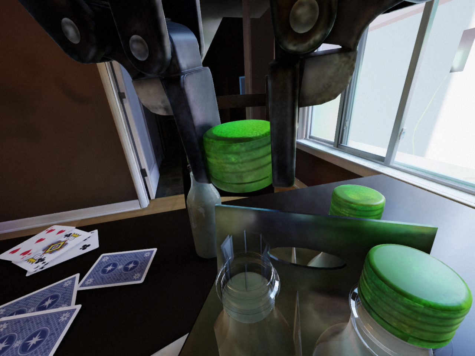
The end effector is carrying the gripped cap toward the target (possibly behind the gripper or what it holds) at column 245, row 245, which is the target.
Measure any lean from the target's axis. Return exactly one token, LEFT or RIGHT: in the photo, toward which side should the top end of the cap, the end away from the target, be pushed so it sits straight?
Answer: RIGHT
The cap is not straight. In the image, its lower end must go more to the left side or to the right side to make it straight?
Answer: left
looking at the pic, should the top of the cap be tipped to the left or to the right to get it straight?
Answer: right
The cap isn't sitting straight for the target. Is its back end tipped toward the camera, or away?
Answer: Toward
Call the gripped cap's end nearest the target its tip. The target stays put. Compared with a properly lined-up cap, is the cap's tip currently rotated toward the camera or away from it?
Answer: The tip is rotated 7° away from the camera.
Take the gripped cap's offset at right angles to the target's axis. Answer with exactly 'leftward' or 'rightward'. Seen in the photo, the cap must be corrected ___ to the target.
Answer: leftward
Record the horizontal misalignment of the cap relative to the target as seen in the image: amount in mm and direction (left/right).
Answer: 1 mm right
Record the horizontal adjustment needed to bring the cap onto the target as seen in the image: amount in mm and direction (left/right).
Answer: 1 mm left
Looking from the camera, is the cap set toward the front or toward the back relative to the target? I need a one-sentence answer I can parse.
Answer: It is set toward the back.
